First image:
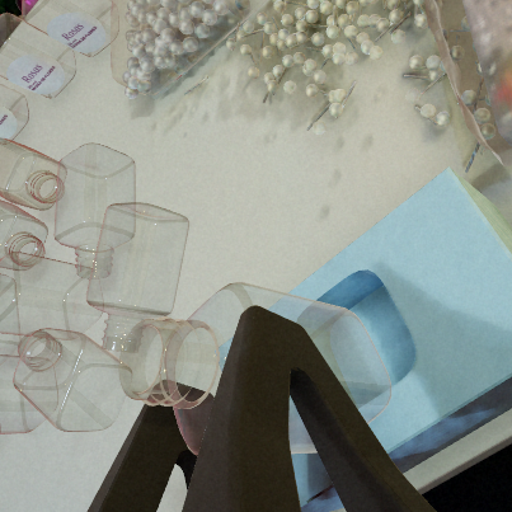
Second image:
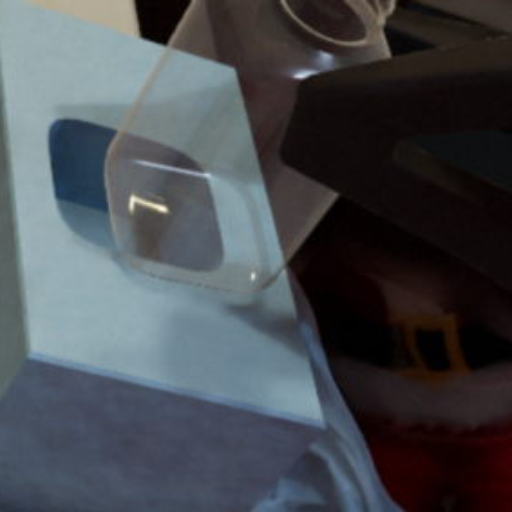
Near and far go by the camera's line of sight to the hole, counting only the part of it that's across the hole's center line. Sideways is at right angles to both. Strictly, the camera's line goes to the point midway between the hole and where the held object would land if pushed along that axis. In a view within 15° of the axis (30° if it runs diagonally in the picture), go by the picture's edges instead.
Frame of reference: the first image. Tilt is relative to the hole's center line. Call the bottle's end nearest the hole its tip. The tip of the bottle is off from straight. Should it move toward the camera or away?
away

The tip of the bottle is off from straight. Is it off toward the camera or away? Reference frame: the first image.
toward

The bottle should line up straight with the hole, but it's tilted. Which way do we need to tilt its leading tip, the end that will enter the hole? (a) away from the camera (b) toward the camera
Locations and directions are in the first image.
a

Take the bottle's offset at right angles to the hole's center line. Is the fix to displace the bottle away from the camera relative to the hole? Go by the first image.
No

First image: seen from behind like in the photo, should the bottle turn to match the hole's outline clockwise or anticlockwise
clockwise

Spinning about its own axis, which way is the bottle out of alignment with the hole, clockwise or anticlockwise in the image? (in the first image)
It's out anticlockwise.

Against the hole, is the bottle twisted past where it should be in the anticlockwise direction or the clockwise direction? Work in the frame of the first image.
anticlockwise

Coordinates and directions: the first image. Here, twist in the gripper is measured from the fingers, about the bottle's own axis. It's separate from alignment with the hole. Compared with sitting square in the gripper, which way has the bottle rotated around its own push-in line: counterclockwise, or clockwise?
It has rotated counterclockwise, by 3 degrees.

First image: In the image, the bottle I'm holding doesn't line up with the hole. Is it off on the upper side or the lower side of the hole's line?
lower

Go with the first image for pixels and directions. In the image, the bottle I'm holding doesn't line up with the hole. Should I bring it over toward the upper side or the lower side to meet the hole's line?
upper
